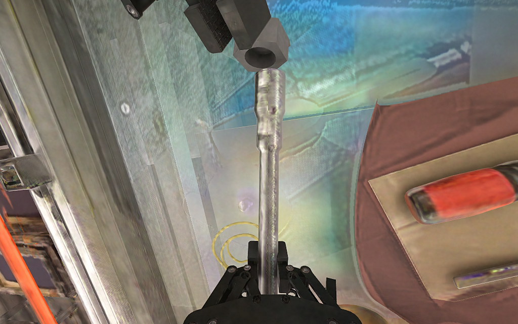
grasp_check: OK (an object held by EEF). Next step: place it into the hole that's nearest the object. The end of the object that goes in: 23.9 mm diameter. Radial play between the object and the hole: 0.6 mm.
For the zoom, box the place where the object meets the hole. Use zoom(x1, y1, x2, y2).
zoom(170, 10, 370, 210)
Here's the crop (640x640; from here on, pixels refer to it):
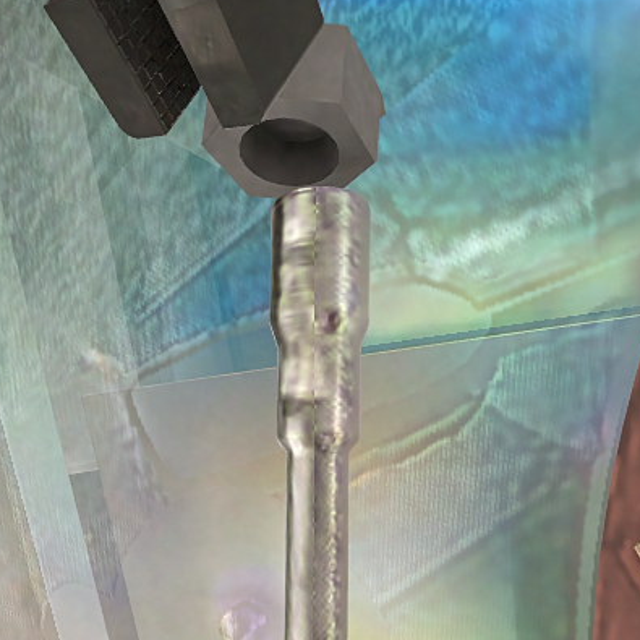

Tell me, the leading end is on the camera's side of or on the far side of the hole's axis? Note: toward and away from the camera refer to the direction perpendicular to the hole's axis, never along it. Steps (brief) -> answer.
Leading end at [320, 208], hole at [289, 154]
Gap along the axis ≈ 15.6 mm
Pushed straight in, it lands at [325, 151]
Its miss has a component of 6.3 px towards the camera
Scale that way ≈ 2.69 px/mm
Offset = 6.3 / 2.69 = 2.3 mm
=> Camera's side

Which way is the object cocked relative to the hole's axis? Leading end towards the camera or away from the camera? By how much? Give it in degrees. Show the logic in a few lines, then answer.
If it were straight, the object would be seen about 57° from end-on
It's seen about 65° from end-on
Its tail end leans 65 - 57 = 8° away from the camera, so its leading end points towards the camera
=> 8° towards

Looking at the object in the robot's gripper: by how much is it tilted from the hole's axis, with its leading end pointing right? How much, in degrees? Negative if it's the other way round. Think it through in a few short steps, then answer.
Leading end at [320, 208]
50 mm back along its center line: [318, 413]
If it were straight, that would be at [303, 405]
The difference has a component of 15.9 px right
At about 4.28 px/mm, that's 15.9 / 4.28 = 3.7 mm
Its tail end leans asin(3.7 / 50) = 4° that way, so its leading end points left
=> -4

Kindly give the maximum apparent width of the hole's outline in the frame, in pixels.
101

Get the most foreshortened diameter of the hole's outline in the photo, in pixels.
67

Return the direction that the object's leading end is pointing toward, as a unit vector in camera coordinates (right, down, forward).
[0.01, -1.00, 0.06]
